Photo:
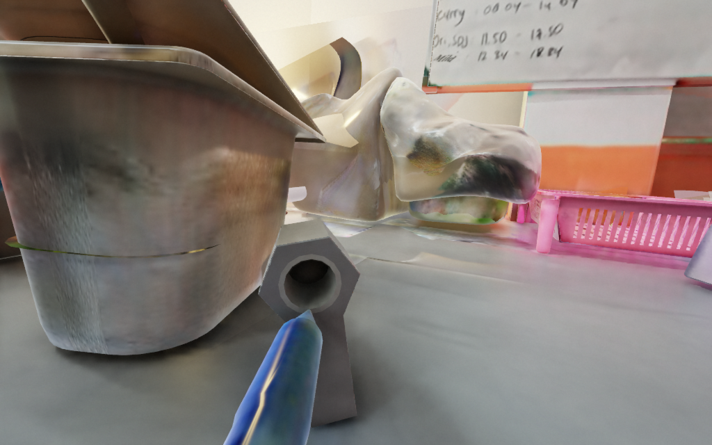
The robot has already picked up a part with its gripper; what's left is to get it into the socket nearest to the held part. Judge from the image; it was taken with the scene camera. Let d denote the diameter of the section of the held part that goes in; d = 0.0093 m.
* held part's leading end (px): (308, 311)
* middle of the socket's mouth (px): (310, 284)
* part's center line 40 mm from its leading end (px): (279, 407)
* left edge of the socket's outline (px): (283, 288)
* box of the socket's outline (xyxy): [283, 259, 336, 309]
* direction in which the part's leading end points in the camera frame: [-0.05, -0.04, 1.00]
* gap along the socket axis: 1 mm
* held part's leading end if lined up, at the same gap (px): (310, 286)
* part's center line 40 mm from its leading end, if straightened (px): (320, 438)
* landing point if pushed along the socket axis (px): (308, 309)
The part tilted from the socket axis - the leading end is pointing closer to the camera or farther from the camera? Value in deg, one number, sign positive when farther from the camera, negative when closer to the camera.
8
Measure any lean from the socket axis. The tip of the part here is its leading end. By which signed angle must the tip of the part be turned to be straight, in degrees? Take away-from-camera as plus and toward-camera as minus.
-8°
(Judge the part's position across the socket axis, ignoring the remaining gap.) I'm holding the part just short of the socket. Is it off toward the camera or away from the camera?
It's off away from the camera.
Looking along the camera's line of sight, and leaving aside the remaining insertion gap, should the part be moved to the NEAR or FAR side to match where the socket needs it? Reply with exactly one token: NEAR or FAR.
NEAR
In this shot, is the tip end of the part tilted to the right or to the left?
It's tilted to the right.
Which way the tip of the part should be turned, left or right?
It should be turned to the left.
